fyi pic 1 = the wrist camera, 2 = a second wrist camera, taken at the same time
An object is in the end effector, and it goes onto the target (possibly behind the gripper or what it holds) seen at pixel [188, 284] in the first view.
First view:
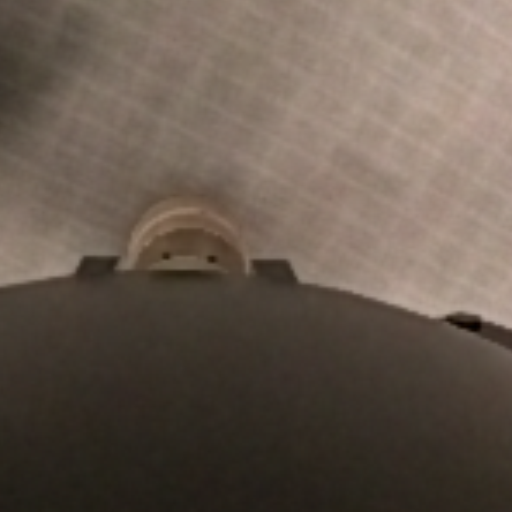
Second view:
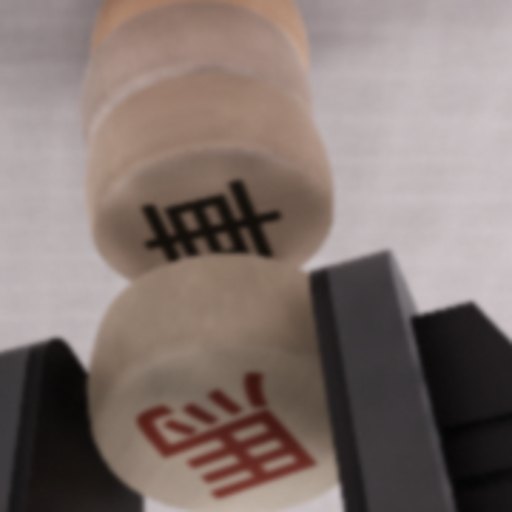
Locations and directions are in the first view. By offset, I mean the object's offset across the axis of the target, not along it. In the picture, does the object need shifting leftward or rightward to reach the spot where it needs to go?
It needs shifting rightward.
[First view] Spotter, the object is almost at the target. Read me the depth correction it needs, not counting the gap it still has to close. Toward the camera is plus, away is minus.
+2.5 mm
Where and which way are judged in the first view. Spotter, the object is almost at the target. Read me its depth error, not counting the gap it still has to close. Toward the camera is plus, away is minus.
-2.5 mm
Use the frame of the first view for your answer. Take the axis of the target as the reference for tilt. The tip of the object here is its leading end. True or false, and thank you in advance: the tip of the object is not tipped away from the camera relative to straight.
False
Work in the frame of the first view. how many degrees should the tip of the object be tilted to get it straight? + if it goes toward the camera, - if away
+8°
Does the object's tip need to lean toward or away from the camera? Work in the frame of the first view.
It needs to lean toward the camera.
